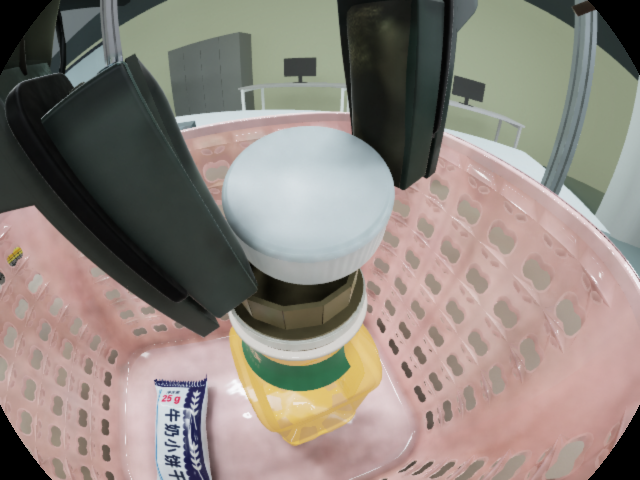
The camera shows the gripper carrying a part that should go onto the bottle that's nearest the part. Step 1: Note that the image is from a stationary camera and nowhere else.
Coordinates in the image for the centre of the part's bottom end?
(308, 210)

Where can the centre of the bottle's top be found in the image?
(293, 257)

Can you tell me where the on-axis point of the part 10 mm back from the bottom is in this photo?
(307, 184)

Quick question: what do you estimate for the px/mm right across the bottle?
3.9

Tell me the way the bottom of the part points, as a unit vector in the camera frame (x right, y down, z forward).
[-0.01, 0.47, 0.89]

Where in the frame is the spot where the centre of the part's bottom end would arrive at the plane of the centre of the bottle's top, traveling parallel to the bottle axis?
(309, 240)

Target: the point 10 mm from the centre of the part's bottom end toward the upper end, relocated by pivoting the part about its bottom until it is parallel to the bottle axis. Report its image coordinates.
(308, 174)

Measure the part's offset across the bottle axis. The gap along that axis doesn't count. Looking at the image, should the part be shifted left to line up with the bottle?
Yes

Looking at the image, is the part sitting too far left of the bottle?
No

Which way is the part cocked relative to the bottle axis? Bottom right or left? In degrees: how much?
2 deg right

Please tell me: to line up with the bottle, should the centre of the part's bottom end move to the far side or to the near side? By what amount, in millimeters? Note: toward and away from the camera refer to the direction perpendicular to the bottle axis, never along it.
6.5 mm to the near side

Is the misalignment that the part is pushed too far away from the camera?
Yes

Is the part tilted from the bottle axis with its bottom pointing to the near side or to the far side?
Far side

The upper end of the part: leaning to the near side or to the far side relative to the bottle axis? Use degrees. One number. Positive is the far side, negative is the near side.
-23
